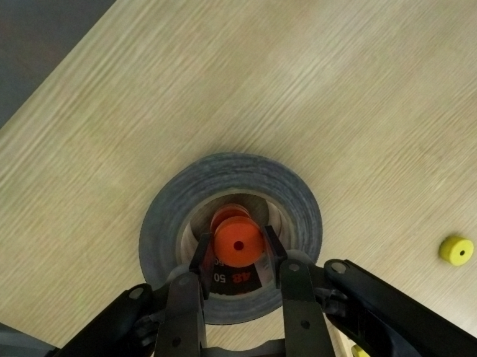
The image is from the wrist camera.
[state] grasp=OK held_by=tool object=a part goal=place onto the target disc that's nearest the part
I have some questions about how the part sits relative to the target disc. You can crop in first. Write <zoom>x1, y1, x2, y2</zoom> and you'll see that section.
<zoom>200, 170, 300, 270</zoom>
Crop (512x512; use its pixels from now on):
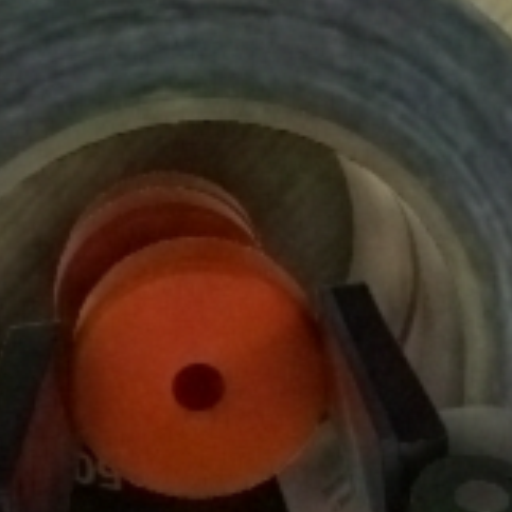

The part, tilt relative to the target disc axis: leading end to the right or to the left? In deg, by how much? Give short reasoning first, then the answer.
Leading end at (196, 347)
10 mm back along its center line: (198, 386)
If it were straight, that would be at (207, 384)
The difference has a component of 9.6 px to the left
At about 7.19 px/mm, that's 9.6 / 7.19 = 1.3 mm
Its rear end leans asin(1.3 / 10) = 7° that way, so its leading end points to the right
Answer: Right, 7°

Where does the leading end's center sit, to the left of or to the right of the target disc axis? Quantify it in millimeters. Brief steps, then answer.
Leading end at (196, 347), target disc at (167, 310)
Gap along the axis ≈ 11.9 mm
Pushed straight on, it lands at (185, 309)
Its miss has a component of 17.3 px to the right
Scale that way ≈ 6.09 px/mm
Offset = 17.3 / 6.09 = 2.8 mm
Answer: Right, 2.8 mm

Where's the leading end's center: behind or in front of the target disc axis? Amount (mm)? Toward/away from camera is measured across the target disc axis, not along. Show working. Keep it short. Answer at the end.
Leading end at (196, 347), target disc at (167, 310)
Gap along the axis ≈ 11.9 mm
Pushed straight on, it lands at (185, 309)
Its miss has a component of 4.3 px away from the viewer
Scale that way ≈ 5.51 px/mm
Offset = 4.3 / 5.51 = 0.8 mm
Answer: Behind, 0.8 mm
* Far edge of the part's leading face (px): (225, 451)
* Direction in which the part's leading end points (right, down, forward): [-0.02, -0.19, 0.98]
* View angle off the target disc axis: 29°
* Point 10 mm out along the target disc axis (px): (175, 341)
